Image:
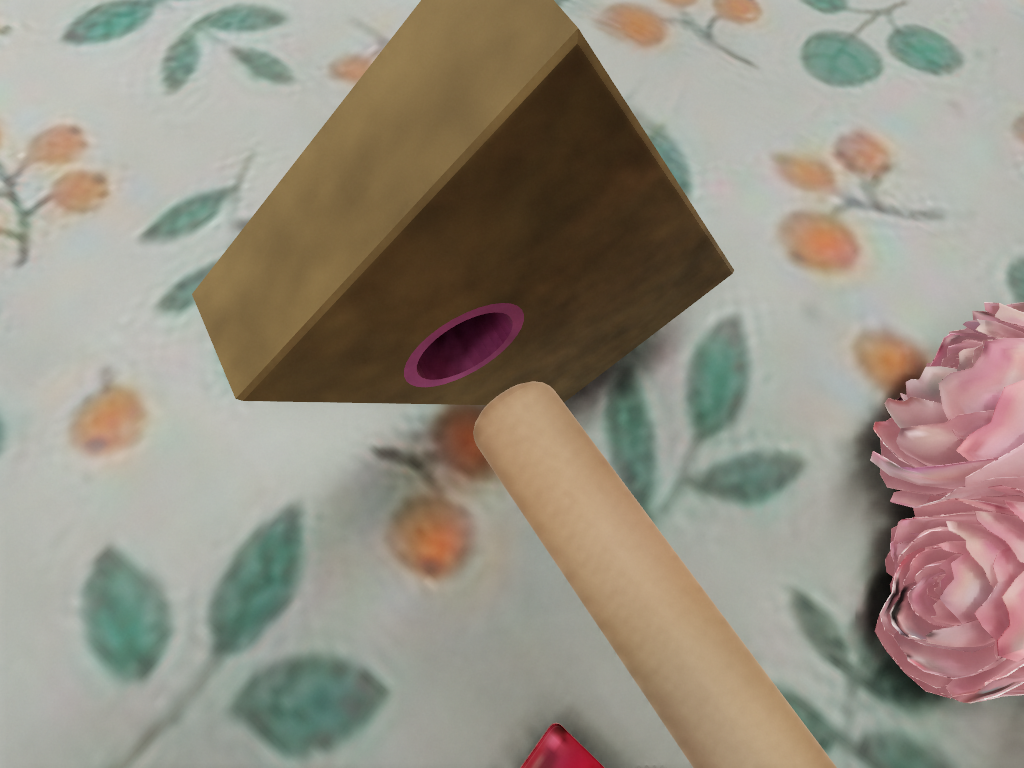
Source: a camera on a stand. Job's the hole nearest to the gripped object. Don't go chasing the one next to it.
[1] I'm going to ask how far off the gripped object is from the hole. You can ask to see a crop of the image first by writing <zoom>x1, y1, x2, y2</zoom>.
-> <zoom>150, 150, 750, 750</zoom>
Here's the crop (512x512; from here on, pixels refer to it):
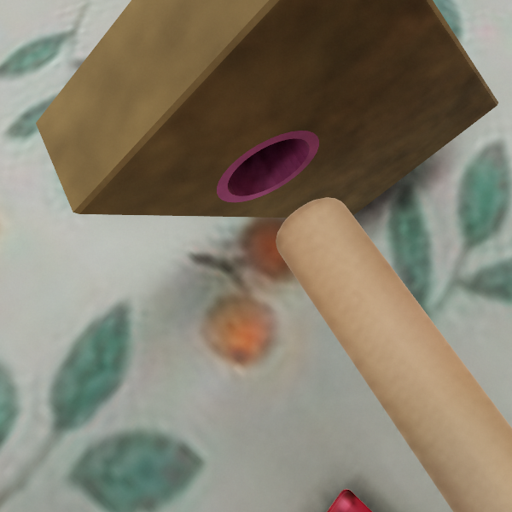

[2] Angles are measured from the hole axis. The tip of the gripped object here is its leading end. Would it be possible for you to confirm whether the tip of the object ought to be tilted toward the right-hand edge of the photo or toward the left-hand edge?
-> It ought to be tilted toward the right-hand edge.

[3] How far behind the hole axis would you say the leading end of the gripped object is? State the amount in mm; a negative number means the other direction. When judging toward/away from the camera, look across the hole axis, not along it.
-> -3.9

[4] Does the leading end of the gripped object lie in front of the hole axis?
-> Yes

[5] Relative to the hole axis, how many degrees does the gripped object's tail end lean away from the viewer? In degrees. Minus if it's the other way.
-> 1

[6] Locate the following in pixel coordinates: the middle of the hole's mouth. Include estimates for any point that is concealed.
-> (269, 168)

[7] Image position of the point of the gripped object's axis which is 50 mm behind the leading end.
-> (470, 451)

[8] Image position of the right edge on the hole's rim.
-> (309, 145)

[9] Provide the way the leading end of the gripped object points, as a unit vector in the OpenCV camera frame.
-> [-0.56, -0.77, 0.29]

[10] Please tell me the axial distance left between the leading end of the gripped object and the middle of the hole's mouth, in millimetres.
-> 12.6 mm

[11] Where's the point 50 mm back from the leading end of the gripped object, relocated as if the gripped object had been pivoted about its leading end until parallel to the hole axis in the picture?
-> (453, 466)

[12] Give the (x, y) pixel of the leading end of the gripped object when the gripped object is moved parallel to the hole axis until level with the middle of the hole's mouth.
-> (268, 160)

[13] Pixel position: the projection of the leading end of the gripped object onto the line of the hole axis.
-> (299, 218)

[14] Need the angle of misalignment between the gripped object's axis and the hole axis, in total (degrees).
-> 4°
